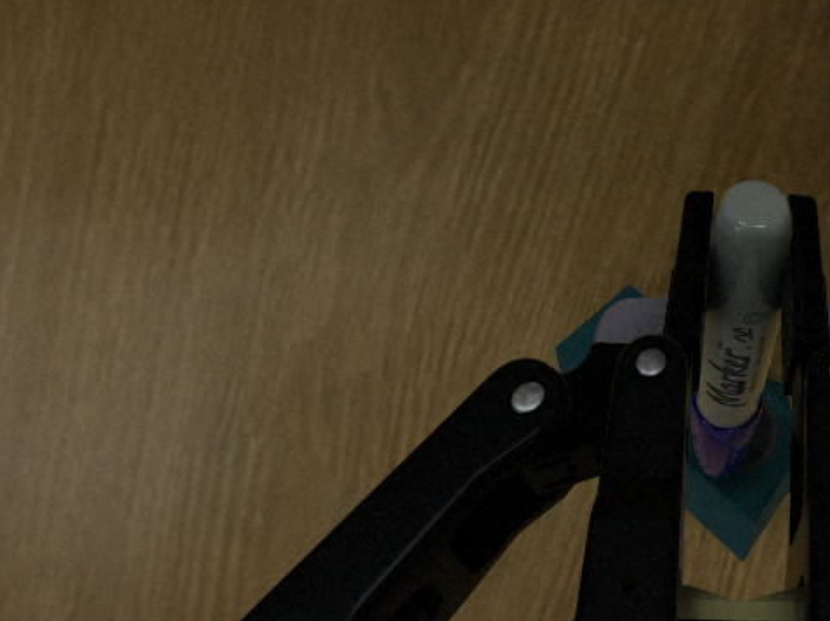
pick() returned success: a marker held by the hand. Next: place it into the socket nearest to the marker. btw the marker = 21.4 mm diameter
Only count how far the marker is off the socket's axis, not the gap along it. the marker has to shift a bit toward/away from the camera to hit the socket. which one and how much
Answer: away, 13.5 mm
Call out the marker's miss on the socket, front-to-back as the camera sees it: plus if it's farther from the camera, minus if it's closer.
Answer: -13.5 mm
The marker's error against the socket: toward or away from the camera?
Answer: Toward
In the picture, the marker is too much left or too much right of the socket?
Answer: Too much left
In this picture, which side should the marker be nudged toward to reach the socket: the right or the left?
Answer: It should be nudged toward the right.
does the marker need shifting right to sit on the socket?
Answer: yes
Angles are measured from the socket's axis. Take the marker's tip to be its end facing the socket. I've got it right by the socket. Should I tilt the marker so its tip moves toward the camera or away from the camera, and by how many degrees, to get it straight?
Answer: Tip toward the camera, 2°
